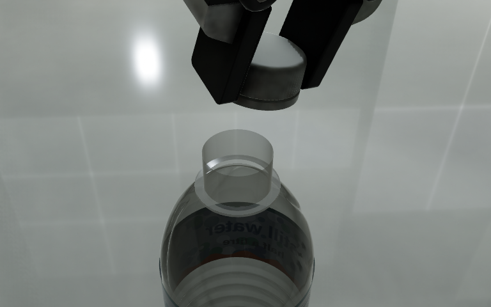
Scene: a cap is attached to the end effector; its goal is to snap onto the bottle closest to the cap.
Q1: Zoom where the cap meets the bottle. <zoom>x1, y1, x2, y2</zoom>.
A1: <zoom>170, 0, 410, 240</zoom>
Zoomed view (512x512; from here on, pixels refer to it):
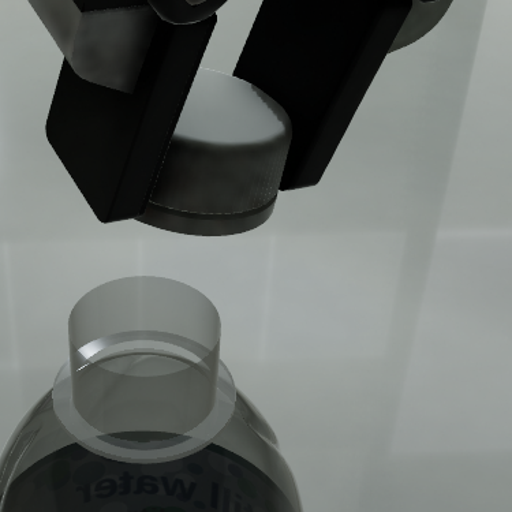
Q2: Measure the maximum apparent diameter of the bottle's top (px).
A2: 183 px
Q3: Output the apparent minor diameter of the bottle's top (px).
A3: 127 px
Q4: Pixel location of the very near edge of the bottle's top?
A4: (141, 456)
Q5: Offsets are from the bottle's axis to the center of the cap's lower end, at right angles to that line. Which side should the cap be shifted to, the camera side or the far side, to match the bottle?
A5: The camera side, 9.9 mm.
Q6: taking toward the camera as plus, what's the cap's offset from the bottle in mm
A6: -9.9 mm
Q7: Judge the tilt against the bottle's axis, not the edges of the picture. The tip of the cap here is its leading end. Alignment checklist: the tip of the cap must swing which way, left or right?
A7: right
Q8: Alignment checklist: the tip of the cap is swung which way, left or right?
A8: left
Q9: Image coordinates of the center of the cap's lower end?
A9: (181, 186)
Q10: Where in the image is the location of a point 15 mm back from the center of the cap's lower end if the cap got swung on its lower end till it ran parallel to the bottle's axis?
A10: (184, 104)
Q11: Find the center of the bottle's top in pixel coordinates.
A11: (144, 388)
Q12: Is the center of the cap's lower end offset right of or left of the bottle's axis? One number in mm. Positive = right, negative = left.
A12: +5.6
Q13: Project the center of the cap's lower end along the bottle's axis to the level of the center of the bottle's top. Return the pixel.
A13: (176, 351)
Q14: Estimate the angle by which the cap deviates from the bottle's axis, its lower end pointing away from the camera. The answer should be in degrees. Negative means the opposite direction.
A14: -6
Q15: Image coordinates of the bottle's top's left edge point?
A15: (51, 386)
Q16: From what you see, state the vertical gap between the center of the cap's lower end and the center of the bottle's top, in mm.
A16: 35.8 mm
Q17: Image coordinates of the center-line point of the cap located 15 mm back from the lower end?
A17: (200, 101)
